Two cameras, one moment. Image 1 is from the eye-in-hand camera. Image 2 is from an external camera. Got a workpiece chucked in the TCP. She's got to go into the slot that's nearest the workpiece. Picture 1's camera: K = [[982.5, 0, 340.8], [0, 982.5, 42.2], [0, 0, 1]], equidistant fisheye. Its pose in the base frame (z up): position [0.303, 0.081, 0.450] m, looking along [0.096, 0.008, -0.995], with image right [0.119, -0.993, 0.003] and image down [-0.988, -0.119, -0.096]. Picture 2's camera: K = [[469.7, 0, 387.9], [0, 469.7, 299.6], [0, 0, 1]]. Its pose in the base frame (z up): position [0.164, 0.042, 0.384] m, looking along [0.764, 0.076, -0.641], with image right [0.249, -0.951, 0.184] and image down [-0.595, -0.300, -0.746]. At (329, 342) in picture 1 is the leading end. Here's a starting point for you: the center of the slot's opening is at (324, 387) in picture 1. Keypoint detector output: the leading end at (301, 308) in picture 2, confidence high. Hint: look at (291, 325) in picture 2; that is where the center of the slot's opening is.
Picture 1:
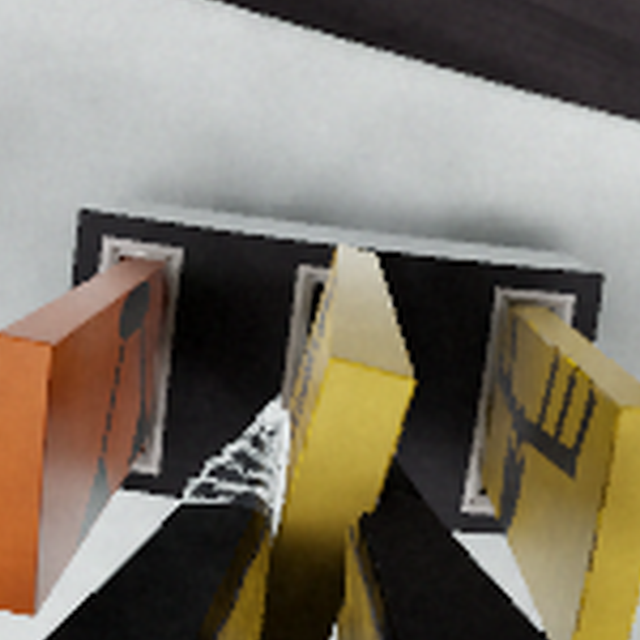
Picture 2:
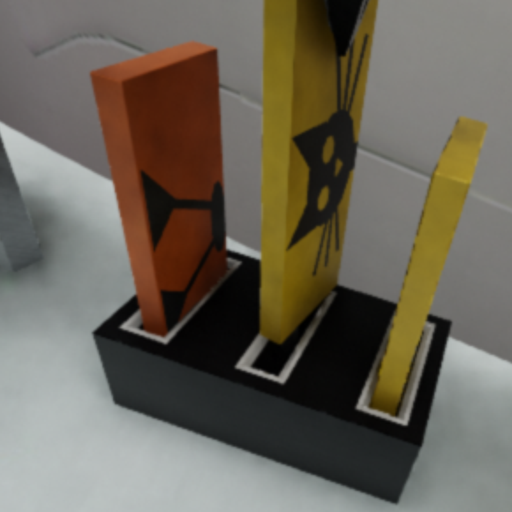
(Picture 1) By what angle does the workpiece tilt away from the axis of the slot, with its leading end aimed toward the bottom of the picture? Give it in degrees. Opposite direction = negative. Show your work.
Leading end at (329, 342)
50 mm back along its center line: (323, 422)
If it were straight, that would be at (326, 427)
The difference has a component of 5.3 px toward the top of the picture
At about 7.78 px/mm, that's 5.3 / 7.78 = 0.7 mm
Its rear end leans asin(0.7 / 50) = 1° that way, so its leading end points toward the bottom of the picture
So: +1

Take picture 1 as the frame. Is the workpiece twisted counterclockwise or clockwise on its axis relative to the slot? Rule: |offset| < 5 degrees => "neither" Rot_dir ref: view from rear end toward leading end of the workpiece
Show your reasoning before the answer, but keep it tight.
Across its leading end, its midline runs from (309, 337) to (349, 348)
Matched to the slot, that would run from (309, 340) to (350, 345)
So it's rolled about 9° clockwise
So: Clockwise

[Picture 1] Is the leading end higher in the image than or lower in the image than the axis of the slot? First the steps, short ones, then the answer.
Leading end at (329, 342), slot at (324, 387)
Gap along the axis ≈ 0.6 mm
Pushed straight in, it lands at (329, 342)
Its miss has a component of 44.8 px toward the top of the picture
Scale that way ≈ 5.6 px/mm
Offset = 44.8 / 5.6 = 8.0 mm
So: Higher

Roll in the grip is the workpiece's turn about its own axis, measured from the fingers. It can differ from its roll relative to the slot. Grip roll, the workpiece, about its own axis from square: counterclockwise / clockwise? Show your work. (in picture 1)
Across its leading end, its midline runs from (309, 337) to (349, 348)
Square in the fingers, that would run from (309, 341) to (350, 344)
So it's rolled about 13° clockwise
So: Clockwise

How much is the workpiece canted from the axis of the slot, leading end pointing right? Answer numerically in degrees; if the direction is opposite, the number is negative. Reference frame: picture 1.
0

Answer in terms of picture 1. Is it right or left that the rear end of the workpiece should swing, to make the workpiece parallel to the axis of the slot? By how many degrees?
0 degrees

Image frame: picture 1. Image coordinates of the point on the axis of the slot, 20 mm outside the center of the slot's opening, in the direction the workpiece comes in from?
(322, 419)

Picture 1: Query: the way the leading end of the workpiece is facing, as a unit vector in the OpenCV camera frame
[0.00, 0.11, 0.99]

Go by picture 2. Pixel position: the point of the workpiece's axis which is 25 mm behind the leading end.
(307, 240)

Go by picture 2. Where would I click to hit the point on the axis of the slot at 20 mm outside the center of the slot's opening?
(295, 273)

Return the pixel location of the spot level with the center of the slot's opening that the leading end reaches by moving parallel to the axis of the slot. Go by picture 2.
(301, 309)
